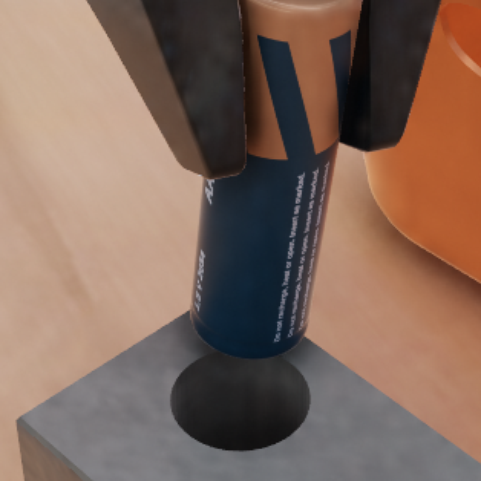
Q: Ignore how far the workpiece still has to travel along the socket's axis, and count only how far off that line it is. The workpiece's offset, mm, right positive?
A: 1 mm
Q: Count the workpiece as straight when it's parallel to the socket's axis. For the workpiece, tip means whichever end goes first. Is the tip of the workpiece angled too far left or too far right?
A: Too far left
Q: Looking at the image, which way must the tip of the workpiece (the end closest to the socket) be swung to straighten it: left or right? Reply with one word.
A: right
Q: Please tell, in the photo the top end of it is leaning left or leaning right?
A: right
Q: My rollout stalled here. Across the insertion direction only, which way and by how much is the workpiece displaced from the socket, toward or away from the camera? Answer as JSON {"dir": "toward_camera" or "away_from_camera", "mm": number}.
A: {"dir": "away_from_camera", "mm": 12}
